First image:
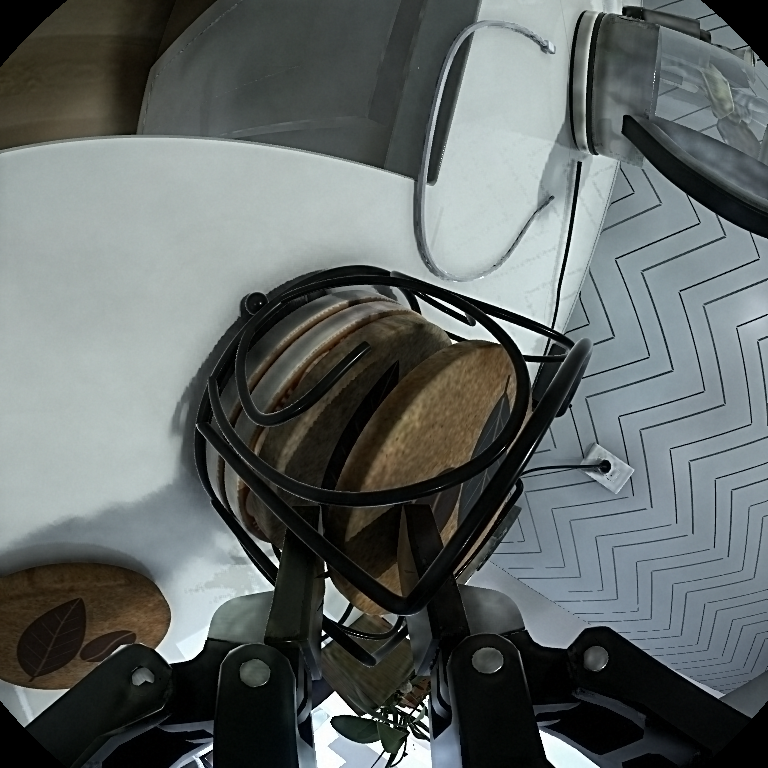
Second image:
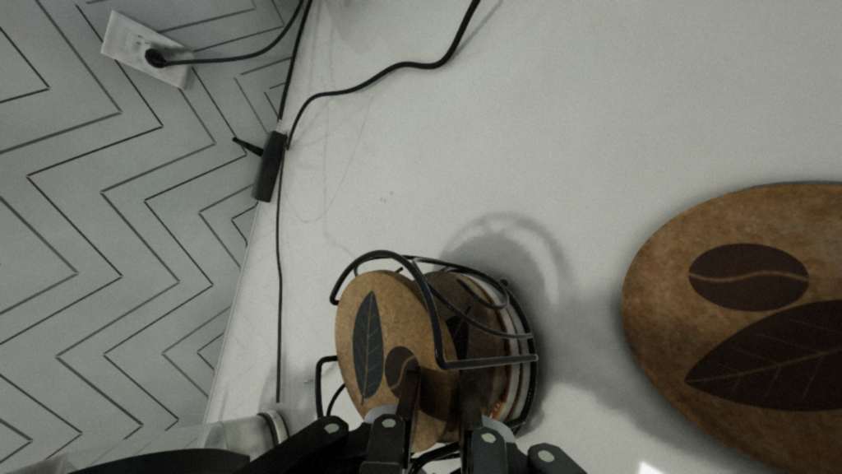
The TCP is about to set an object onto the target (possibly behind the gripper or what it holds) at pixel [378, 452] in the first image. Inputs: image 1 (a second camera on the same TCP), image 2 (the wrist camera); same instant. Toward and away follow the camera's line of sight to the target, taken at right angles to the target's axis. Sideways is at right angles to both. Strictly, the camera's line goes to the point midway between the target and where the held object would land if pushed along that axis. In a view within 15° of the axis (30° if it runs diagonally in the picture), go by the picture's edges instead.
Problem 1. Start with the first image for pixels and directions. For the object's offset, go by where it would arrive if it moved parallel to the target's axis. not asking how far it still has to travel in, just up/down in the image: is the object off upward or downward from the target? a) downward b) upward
b

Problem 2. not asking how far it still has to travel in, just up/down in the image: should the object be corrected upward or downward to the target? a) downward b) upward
a

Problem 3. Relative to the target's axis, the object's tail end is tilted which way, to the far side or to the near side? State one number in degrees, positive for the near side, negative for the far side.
16

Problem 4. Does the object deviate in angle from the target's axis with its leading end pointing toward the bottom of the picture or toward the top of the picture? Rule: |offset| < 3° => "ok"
Down

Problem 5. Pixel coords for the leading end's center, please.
(444, 484)

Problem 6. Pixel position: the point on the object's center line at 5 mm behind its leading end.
(456, 490)

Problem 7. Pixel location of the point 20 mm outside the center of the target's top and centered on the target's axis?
(422, 484)

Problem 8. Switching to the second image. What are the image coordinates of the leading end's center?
(392, 354)

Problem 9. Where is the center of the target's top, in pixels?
(430, 350)

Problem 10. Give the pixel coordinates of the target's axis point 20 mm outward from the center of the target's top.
(405, 351)

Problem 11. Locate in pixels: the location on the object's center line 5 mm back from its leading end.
(385, 357)

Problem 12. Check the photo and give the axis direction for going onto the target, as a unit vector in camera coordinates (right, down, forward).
[0.75, 0.20, 0.63]

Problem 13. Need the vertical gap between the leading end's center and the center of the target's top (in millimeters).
26 mm

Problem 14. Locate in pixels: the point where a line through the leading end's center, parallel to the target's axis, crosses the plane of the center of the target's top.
(425, 353)

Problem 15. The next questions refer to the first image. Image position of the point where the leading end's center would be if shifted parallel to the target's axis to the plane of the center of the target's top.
(386, 443)

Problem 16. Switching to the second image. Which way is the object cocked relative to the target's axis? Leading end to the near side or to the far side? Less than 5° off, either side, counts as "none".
none

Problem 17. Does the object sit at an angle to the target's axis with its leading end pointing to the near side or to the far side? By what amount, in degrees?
Far side, 2°

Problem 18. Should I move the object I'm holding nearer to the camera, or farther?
I should move it nearer.

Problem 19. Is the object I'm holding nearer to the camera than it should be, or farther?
It's farther than it should be.
